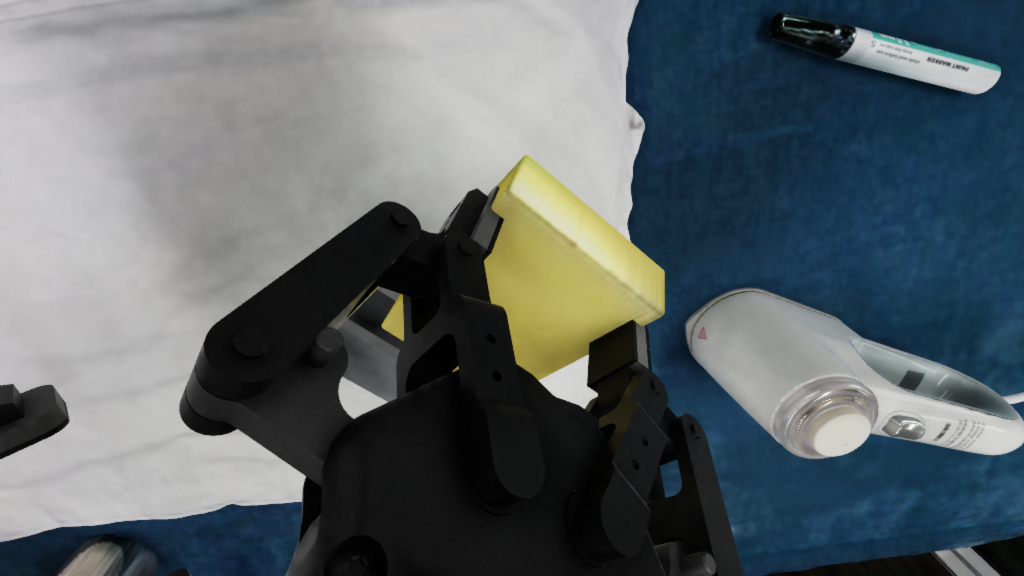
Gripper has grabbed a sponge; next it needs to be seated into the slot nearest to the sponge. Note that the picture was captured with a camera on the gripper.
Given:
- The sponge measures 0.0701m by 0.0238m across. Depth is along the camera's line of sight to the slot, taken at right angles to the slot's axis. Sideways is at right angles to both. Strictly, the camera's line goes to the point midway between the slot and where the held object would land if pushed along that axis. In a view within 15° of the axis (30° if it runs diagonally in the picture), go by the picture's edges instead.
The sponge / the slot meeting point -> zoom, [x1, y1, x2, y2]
[250, 150, 670, 570]
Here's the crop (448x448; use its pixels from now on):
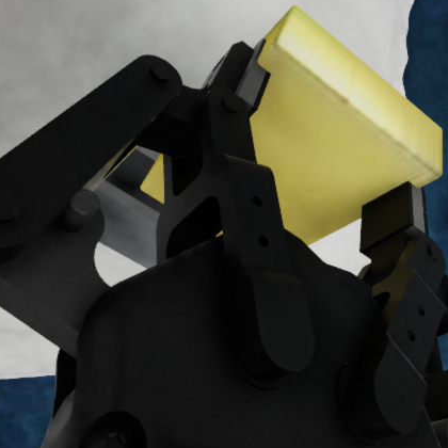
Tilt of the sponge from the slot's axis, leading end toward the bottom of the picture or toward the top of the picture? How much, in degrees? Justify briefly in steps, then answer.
Leading end at [213, 210]
50 mm back along its center line: [275, 163]
If it were straight, that would be at [276, 167]
The difference has a component of 3.3 px toward the top of the picture
At about 2.51 px/mm, that's 3.3 / 2.51 = 1.3 mm
Its tail end leans asin(1.3 / 50) = 1° that way, so its leading end points toward the bottom of the picture
Final answer: 1 degree down
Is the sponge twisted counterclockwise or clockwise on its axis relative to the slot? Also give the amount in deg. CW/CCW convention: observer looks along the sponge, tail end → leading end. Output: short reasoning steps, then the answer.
Across its leading end, its midline runs from [150, 169] to [271, 247]
Matched to the slot, that would run from [149, 170] to [272, 246]
So it's rolled about 1° clockwise
Final answer: 1 degree clockwise
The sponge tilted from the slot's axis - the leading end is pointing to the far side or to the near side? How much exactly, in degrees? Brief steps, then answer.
Leading end at [213, 210]
50 mm back along its center line: [275, 163]
If it were straight, that would be at [276, 167]
The difference has a component of 1.5 px to the far side
At about 1.76 px/mm, that's 1.5 / 1.76 = 0.9 mm
Its tail end leans asin(0.9 / 50) = 1° that way, so its leading end points to the near side
Final answer: 1 degree to the near side
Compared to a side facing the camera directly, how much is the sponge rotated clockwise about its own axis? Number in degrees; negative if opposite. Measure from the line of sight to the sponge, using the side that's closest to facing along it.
-24
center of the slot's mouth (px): [166, 192]
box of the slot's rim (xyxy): [93, 137, 228, 245]
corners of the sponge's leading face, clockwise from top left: [161, 151], [277, 228], [265, 268], [138, 189]
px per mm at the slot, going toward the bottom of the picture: 1.9
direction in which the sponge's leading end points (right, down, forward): [-0.58, 0.47, 0.66]
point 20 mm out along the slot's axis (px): [183, 177]
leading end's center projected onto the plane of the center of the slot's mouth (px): [181, 233]
